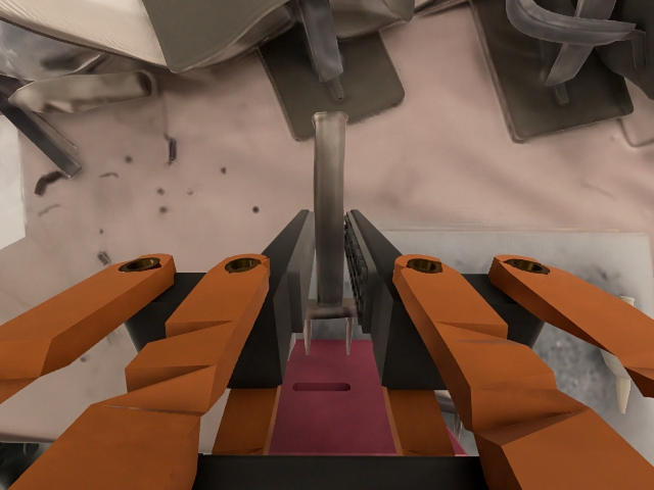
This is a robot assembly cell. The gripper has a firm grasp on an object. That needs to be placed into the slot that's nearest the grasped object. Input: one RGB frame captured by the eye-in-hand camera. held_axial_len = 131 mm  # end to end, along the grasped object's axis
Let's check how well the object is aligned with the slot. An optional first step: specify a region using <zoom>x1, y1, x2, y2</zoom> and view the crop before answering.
<zoom>200, 200, 450, 450</zoom>
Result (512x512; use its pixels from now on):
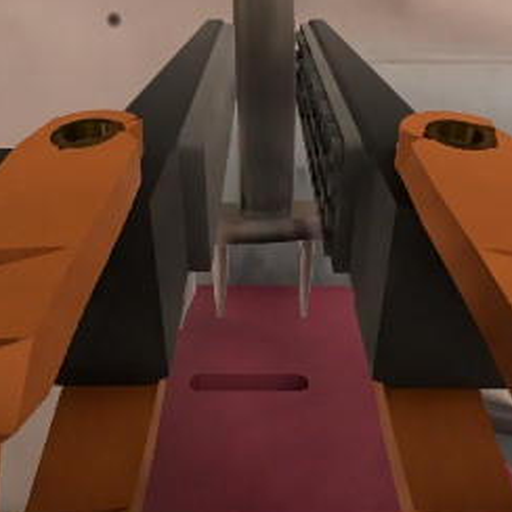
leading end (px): [261, 316]
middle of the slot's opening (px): [248, 382]
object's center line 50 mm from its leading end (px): [261, 154]
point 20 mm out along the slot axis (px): [249, 302]
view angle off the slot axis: 59.4°
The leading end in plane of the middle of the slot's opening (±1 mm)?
no
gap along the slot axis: 9.6 mm
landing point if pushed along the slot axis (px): [261, 350]
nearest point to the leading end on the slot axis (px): [249, 343]
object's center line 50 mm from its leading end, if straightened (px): [262, 144]
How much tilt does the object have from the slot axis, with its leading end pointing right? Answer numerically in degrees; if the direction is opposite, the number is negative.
0.6
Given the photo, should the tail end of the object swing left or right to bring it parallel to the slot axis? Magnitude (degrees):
right, 0.6°
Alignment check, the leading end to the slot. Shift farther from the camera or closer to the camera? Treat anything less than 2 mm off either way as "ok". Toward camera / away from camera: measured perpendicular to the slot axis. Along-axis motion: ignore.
closer
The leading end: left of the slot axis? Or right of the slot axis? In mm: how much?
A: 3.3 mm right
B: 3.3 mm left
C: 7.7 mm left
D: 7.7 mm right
A
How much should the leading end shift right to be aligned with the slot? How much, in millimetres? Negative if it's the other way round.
-3.3
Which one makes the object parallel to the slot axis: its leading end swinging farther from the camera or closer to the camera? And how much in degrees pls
closer, 14.9°
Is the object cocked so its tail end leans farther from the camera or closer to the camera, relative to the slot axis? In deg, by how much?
closer, 14.9°
